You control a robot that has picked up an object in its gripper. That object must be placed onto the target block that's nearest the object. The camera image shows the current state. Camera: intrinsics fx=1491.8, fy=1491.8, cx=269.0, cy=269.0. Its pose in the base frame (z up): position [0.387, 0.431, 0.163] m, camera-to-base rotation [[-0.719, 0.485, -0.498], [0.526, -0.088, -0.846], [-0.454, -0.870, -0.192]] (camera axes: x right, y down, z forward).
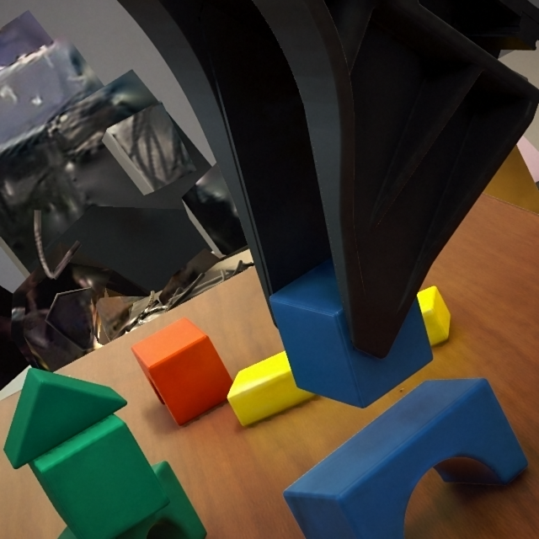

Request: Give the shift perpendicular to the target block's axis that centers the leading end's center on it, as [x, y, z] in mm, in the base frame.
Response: [3.8, 0.8, 0.0]
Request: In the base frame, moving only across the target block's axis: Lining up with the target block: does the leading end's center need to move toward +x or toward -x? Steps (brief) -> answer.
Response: Move to the right ≈ -2.9 mm, along [-0.85, 0.53, 0.00]
Move away from the viewer ≈ -2.7 mm, along [-0.53, -0.85, 0.00]
x: -2.9 × -0.85 + -2.7 × -0.53 = 3.9 mm
Final answer: +x
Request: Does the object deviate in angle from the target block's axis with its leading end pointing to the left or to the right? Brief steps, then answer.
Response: Leading end at (365, 374)
10 mm back along its center line: (356, 343)
If it were straight, that would be at (349, 343)
The difference has a component of 6.2 px to the right
At about 3.64 px/mm, that's 6.2 / 3.64 = 1.7 mm
Its back end leans asin(1.7 / 10) = 10° that way, so its leading end points to the left
Final answer: left
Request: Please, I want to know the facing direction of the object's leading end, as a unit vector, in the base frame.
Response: [0.04, -0.26, -0.96]
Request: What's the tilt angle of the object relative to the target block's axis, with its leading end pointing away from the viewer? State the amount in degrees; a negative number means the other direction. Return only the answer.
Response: +12
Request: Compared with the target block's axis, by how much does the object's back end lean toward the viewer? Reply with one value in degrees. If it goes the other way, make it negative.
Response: +12
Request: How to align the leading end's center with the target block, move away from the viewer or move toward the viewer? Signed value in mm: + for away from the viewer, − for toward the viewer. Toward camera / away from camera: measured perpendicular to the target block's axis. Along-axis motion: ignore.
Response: -2.7
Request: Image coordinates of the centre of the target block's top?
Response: (384, 433)
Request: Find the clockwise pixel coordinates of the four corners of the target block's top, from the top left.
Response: (278, 492), (424, 378), (488, 375), (337, 496)
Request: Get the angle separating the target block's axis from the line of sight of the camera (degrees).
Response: 71 degrees
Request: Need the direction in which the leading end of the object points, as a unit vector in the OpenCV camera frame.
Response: [0.27, 0.88, 0.39]
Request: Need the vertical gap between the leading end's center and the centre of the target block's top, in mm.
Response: 16.8 mm
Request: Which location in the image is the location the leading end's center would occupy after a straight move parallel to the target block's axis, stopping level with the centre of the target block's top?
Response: (391, 426)
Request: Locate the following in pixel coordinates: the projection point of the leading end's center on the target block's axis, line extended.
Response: (357, 381)
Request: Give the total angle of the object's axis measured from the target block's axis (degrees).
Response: 15 degrees
